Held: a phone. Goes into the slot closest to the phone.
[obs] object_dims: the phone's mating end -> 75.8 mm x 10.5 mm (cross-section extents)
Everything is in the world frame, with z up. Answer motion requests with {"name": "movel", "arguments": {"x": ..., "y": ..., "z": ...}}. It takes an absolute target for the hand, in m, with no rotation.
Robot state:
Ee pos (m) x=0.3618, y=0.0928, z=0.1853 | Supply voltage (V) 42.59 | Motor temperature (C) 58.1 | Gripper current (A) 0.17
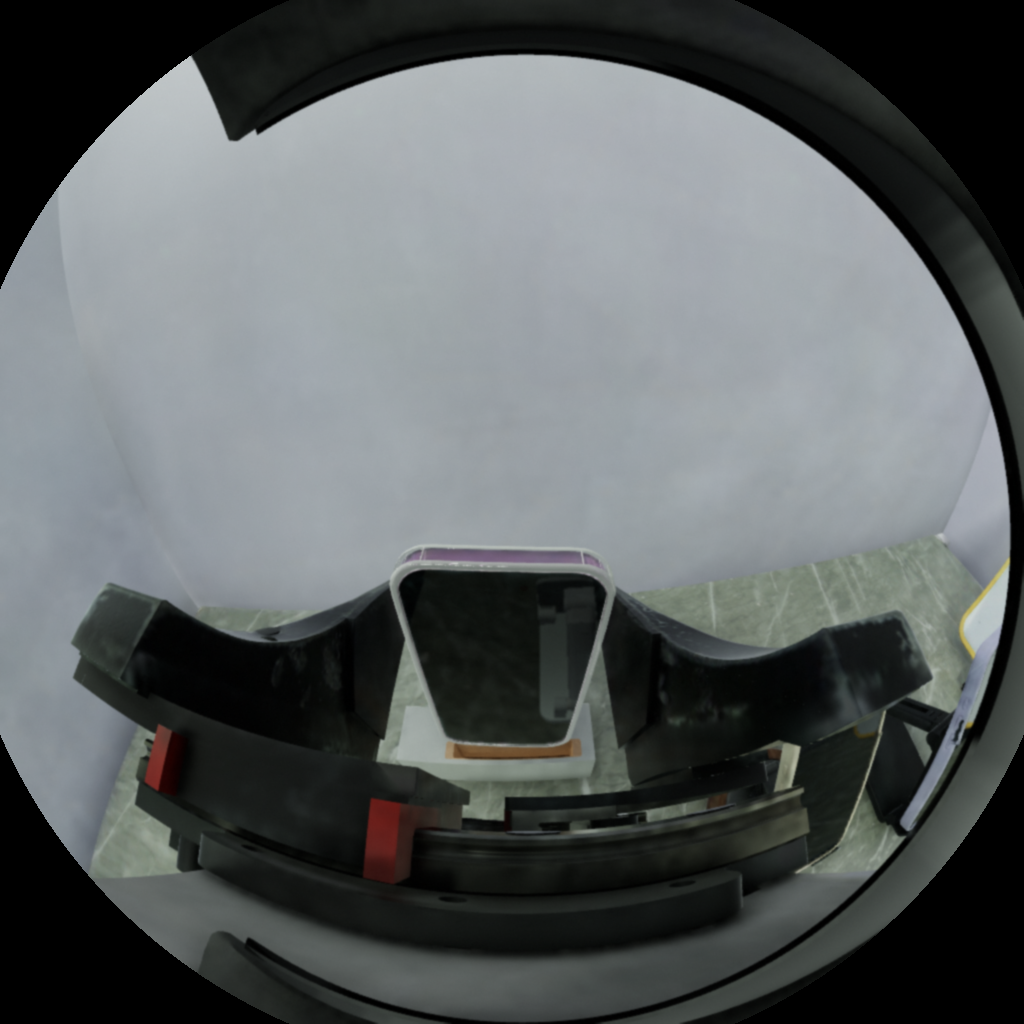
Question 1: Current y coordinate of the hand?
0.0928 m
